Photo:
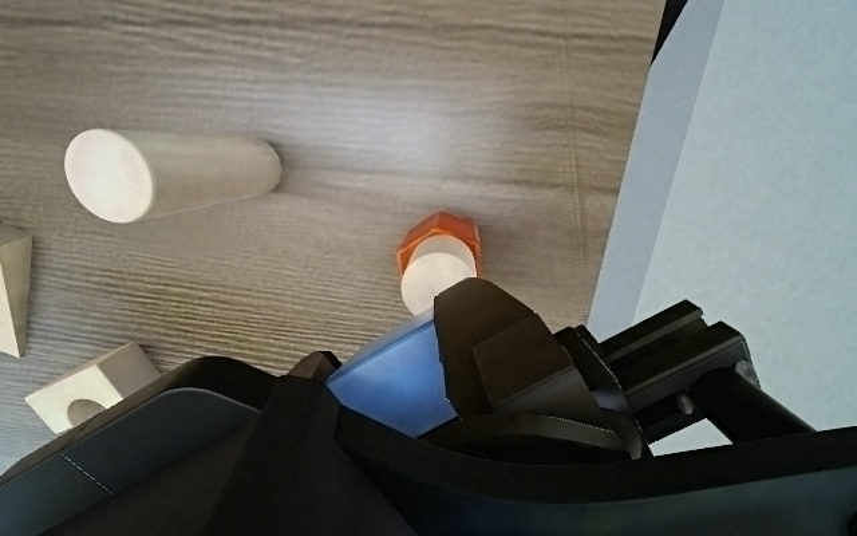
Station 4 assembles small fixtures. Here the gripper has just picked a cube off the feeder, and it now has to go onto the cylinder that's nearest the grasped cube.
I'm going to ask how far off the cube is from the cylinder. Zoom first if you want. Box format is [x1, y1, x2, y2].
[290, 200, 590, 500]
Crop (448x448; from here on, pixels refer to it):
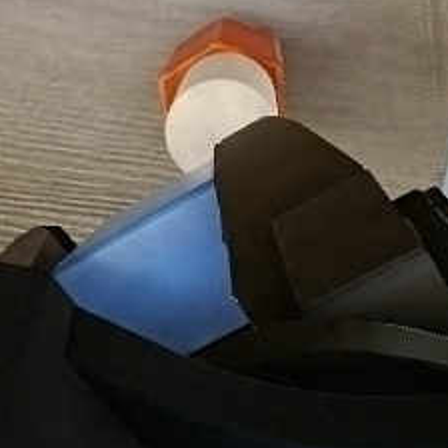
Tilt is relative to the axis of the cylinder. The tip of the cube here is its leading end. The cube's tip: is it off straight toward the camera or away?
Away, by 14°.
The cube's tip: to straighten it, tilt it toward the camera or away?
Toward, by 14°.
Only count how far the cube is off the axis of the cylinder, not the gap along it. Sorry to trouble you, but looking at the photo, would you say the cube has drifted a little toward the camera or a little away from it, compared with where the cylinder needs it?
away
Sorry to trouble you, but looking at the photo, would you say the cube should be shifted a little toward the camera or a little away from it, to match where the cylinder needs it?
toward
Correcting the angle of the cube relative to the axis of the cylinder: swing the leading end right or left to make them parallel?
left
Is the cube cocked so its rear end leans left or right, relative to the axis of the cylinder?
left
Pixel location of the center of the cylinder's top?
[221, 134]
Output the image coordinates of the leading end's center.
[202, 246]
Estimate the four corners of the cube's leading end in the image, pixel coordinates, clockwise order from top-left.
[102, 220], [232, 146], [306, 273], [174, 343]
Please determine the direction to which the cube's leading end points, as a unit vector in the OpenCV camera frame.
[0.11, -0.06, 0.99]
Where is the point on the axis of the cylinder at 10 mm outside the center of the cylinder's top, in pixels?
[219, 150]
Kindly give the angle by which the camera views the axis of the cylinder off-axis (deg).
22°
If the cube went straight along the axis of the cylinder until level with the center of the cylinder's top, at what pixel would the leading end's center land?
[215, 166]
